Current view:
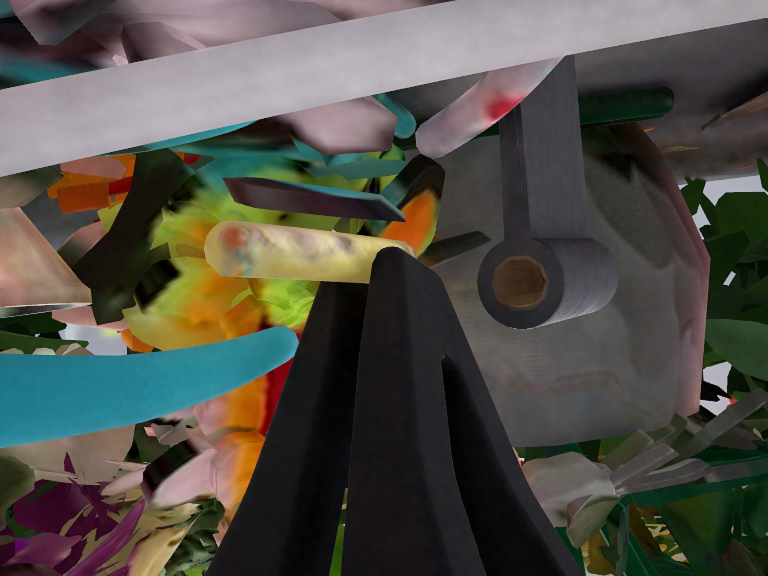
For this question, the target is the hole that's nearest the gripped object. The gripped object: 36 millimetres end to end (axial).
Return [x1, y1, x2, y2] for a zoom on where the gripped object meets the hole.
[210, 60, 590, 440]
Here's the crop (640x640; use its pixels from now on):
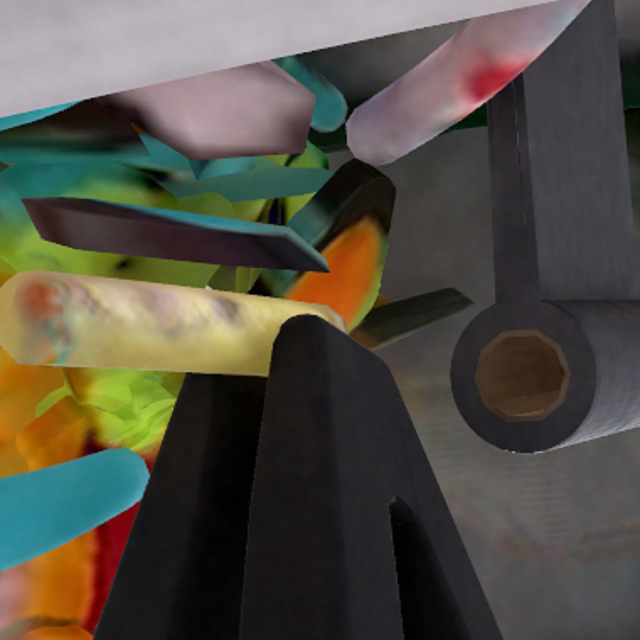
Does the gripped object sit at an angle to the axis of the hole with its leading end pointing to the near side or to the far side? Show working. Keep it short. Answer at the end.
If it were straight, the gripped object would be seen about 28° from end-on
It's seen about 36° from end-on
Its back end leans 36 - 28 = 8° to the far side, so its leading end points to the near side
Final answer: Near side
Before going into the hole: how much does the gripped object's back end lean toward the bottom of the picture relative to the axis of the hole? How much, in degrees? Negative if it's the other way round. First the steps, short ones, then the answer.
Leading end at (331, 343)
30 mm back along its center line: (76, 321)
If it were straight, that would be at (122, 355)
The difference has a component of 39.0 px toward the top of the picture
At about 14.77 px/mm, that's 39.0 / 14.77 = 2.6 mm
Its back end leans asin(2.6 / 30) = 5° that way, so its leading end points toward the bottom of the picture
Final answer: -5
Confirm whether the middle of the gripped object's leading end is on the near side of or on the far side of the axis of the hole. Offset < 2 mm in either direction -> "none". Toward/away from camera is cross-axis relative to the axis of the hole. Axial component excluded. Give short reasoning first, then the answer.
Leading end at (331, 343), hole at (521, 375)
Gap along the axis ≈ 12.7 mm
Pushed straight in, it lands at (395, 339)
Its miss has a component of 122.7 px to the far side
Scale that way ≈ 10.26 px/mm
Offset = 122.7 / 10.26 = 12.0 mm
Final answer: Far side
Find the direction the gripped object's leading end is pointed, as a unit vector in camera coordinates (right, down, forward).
[0.60, 0.03, 0.80]
